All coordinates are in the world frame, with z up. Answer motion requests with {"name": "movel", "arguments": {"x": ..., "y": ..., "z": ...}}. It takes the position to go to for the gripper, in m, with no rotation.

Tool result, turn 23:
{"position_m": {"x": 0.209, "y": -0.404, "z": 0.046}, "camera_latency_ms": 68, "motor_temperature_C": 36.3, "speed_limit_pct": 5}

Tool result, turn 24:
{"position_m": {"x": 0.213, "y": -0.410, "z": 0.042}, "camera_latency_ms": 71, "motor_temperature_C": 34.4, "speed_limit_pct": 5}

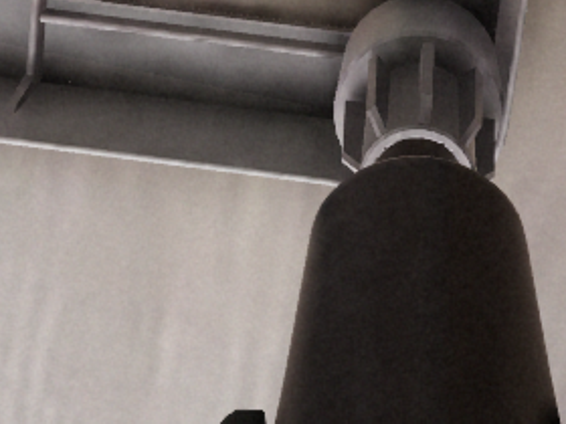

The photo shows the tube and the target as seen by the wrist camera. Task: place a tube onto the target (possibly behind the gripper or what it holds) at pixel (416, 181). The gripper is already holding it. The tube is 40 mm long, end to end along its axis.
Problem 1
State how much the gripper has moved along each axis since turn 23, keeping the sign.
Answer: {"x": 0.004, "y": -0.006, "z": -0.004}

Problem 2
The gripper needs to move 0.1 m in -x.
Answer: {"name": "movel", "arguments": {"x": 0.113, "y": -0.410, "z": 0.042}}
